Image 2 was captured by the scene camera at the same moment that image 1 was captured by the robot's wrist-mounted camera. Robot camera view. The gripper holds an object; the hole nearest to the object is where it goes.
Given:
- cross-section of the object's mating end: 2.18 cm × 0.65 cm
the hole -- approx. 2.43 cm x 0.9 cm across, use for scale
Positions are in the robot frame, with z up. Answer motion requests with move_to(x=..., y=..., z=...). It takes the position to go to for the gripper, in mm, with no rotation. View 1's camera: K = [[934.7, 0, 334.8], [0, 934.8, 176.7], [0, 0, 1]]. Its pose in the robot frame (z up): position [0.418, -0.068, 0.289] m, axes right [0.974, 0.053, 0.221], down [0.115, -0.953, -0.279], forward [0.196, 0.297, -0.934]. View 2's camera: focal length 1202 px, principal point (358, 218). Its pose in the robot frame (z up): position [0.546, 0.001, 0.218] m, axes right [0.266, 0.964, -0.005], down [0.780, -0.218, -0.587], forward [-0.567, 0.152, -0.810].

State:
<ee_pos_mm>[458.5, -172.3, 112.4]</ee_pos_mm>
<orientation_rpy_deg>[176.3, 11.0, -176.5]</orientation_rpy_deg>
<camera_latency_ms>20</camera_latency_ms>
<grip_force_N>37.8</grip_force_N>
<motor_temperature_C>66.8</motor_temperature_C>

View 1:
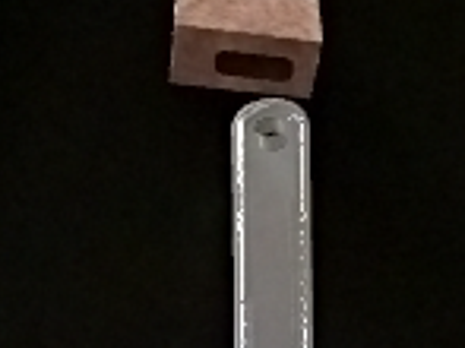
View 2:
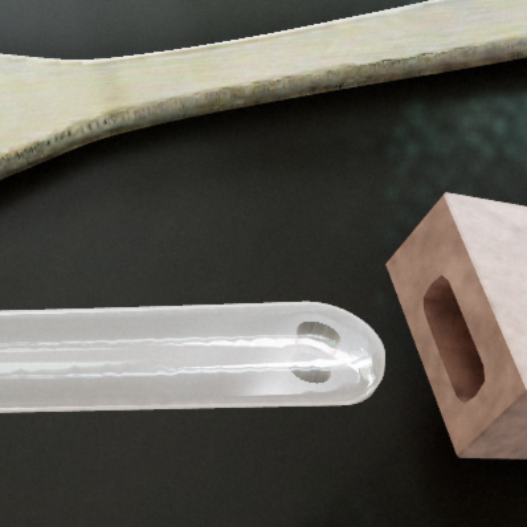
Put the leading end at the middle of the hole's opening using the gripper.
move_to(x=454.3, y=-157.3, z=102.4)

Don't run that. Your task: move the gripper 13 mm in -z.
move_to(x=458.5, y=-172.3, z=99.4)
